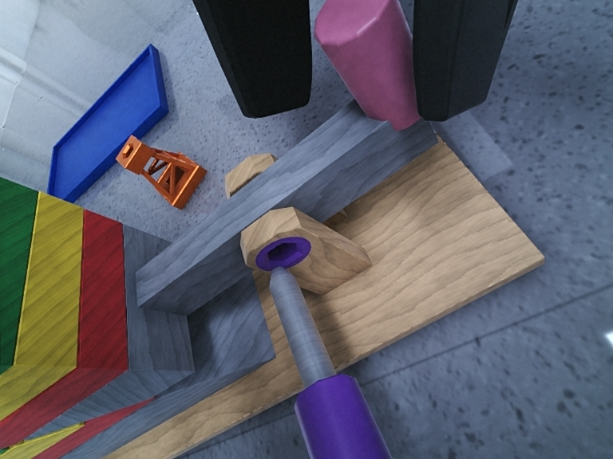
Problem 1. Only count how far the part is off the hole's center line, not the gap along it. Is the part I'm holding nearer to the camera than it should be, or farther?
It's farther than it should be.
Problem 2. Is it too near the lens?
No
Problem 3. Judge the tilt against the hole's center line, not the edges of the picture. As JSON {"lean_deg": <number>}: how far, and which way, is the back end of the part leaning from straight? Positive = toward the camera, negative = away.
{"lean_deg": 8.8}
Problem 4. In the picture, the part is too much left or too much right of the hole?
Too much left
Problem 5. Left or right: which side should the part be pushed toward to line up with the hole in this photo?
right
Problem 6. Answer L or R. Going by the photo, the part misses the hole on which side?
L
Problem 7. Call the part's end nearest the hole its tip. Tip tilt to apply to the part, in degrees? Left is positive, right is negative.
-2.1°
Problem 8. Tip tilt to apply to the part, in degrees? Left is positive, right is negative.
-2.1°
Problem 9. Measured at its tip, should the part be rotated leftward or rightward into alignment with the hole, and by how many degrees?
Rightward, 2.1°
